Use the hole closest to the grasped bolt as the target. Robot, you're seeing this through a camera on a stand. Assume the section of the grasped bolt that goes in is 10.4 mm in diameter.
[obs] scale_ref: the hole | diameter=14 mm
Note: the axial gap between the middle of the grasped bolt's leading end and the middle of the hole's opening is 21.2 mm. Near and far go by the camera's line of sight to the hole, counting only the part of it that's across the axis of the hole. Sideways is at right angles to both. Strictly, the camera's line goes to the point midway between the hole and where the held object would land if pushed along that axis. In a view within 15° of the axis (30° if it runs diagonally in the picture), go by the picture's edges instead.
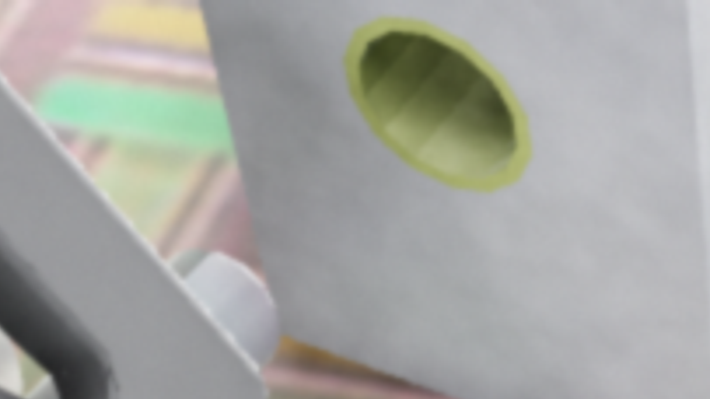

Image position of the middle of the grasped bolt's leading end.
(231, 299)

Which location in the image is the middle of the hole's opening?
(437, 106)

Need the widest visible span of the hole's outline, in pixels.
183 px

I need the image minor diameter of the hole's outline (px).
110 px

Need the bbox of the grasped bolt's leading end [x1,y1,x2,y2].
[173, 240, 289, 356]

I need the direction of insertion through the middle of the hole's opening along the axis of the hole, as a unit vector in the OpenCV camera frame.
[0.51, -0.71, 0.49]

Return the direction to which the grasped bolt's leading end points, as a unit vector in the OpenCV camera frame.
[0.51, -0.63, 0.59]

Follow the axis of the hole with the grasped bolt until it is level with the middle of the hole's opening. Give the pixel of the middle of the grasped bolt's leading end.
(382, 120)

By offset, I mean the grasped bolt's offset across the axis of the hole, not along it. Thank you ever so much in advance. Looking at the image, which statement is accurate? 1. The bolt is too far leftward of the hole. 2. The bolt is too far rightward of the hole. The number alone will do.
1

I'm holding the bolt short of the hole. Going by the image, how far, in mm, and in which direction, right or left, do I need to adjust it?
2.5 mm, right

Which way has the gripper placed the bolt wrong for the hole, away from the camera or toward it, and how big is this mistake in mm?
Away from the camera, 5.9 mm.

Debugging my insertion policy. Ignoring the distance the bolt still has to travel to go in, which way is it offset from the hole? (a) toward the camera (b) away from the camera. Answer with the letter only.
b
